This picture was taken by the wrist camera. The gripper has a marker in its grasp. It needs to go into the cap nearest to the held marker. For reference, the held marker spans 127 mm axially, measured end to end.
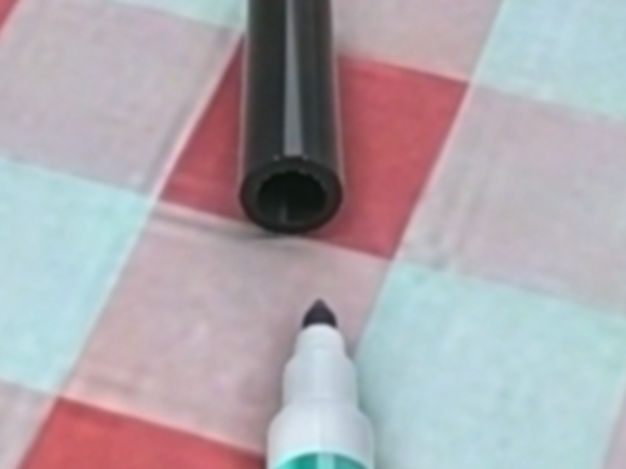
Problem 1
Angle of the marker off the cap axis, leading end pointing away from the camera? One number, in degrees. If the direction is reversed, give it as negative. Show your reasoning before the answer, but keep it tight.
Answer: If it were straight, the marker would be seen about 50° from end-on
It's seen about 42° from end-on
Its back end leans 50 - 42 = 8° nearer to the camera, so its leading end points further from the camera
Answer: 8
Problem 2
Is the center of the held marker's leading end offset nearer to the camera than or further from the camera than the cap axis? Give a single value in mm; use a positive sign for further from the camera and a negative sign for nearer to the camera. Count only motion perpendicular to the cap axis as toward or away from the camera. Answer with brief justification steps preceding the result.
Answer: Leading end at (319,302), cap at (291,198)
Gap along the axis ≈ 18.4 mm
Pushed straight in, it lands at (317,208)
Its miss has a component of 10.6 px further from the camera
Scale that way ≈ 4.78 px/mm
Offset = 10.6 / 4.78 = 2.2 mm
Answer: 2.2
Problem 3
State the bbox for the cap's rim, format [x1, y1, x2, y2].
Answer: [255, 171, 326, 224]
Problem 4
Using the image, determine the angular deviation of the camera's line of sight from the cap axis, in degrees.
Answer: 46°
